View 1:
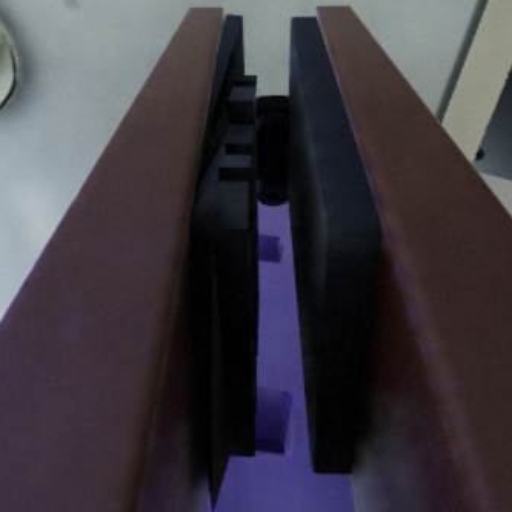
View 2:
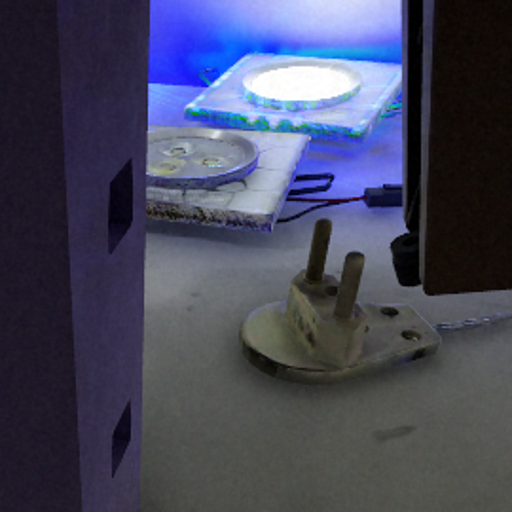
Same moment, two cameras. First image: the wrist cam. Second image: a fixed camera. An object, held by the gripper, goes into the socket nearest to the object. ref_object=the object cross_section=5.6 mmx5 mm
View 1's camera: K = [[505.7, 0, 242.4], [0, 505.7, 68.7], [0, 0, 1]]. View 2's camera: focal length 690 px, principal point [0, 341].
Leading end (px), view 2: [392, 264]
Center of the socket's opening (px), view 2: [121, 205]
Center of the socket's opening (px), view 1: [258, 416]
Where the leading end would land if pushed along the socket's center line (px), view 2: [126, 233]
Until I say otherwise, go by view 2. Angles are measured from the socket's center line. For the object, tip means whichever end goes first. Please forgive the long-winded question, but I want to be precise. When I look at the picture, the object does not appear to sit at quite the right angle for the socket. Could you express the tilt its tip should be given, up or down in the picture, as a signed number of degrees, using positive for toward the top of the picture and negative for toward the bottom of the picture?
+25°
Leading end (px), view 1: [272, 193]
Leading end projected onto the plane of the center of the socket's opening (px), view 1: [244, 384]
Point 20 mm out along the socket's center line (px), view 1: [275, 306]
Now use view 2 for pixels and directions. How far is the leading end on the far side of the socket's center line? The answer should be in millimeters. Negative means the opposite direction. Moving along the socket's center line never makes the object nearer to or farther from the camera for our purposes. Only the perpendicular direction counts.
5
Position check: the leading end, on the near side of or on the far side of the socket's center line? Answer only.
Far side
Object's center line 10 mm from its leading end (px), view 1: [273, 146]
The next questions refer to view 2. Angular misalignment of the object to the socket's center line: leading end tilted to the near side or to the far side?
Far side
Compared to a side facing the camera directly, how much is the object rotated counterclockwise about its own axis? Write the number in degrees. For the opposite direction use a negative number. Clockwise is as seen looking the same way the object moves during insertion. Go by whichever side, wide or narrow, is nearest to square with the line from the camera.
32
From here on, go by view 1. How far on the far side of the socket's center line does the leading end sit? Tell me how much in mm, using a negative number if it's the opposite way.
5
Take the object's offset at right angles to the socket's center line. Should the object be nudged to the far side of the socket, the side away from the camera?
No
